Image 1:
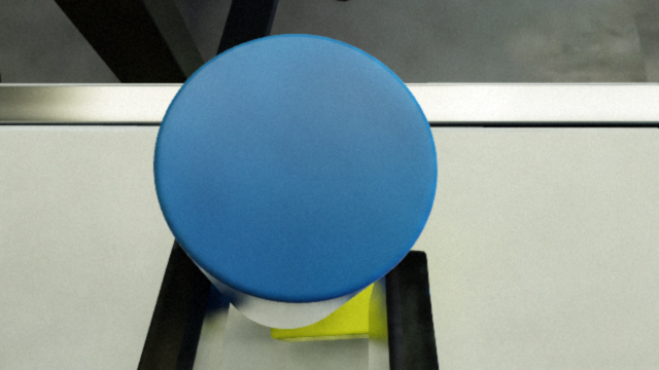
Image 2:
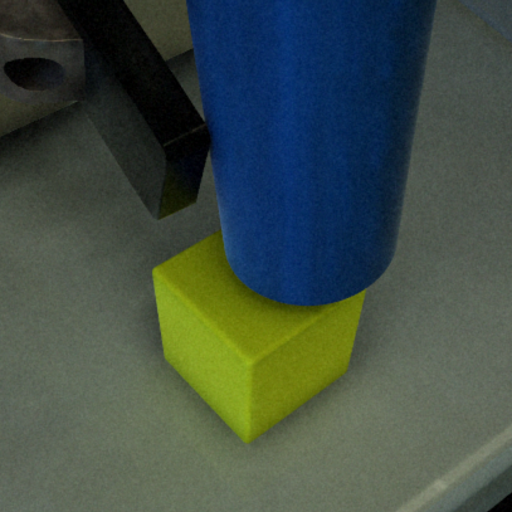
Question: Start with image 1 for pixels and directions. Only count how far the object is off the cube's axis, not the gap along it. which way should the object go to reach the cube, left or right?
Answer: right
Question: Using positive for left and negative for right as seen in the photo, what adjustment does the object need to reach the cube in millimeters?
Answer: -9 mm
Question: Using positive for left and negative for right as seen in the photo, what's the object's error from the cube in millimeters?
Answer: +9 mm
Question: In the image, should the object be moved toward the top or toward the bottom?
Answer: Bottom
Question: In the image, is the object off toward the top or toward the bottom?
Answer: Top
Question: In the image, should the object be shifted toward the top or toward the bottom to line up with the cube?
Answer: Toward the bottom
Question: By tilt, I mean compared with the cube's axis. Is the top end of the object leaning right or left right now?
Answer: Right
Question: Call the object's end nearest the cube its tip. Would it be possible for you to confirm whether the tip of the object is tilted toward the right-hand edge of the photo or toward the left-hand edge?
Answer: It is tilted toward the left-hand edge.
